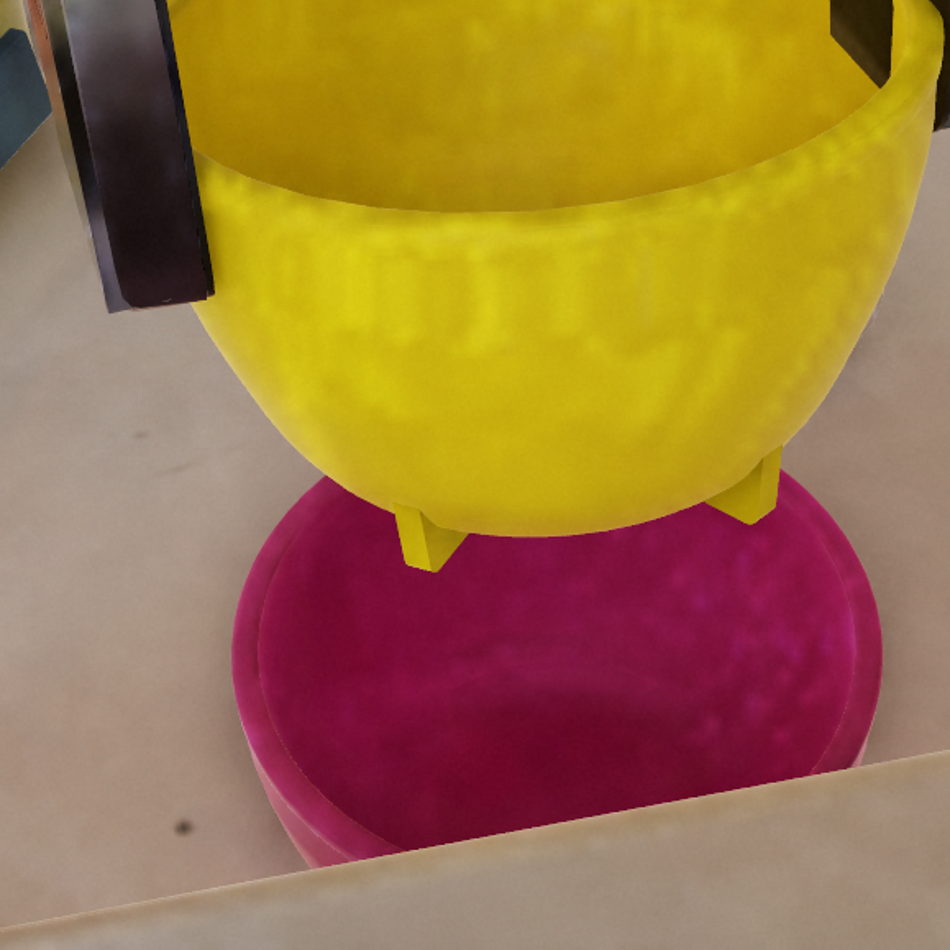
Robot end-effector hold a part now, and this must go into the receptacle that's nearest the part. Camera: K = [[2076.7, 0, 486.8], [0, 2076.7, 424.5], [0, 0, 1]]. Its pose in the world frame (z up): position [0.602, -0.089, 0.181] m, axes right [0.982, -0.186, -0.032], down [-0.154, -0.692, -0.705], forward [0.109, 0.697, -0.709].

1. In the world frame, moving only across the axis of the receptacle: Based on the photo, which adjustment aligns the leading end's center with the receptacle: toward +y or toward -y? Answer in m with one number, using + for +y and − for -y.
0.0002
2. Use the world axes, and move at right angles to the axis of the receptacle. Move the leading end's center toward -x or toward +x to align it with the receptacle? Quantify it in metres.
0.0000 m
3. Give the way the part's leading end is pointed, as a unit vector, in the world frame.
[0.01, -0.17, -0.98]
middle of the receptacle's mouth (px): (554, 621)
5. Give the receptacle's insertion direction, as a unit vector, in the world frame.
[0.00, 0.00, -1.00]
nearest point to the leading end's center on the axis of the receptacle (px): (551, 410)
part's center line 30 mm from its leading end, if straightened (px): (548, 113)
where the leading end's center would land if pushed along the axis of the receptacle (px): (555, 623)
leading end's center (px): (552, 412)
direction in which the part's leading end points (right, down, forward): [0.08, 0.81, 0.58]
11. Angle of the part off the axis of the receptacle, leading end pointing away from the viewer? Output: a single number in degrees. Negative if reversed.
-10
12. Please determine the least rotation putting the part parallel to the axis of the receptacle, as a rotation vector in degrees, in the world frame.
[10, 1, 0]
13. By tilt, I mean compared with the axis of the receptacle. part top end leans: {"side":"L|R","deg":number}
{"side":"L","deg":3}
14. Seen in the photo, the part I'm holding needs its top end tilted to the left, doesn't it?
No
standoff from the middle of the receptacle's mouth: 0.0270 m
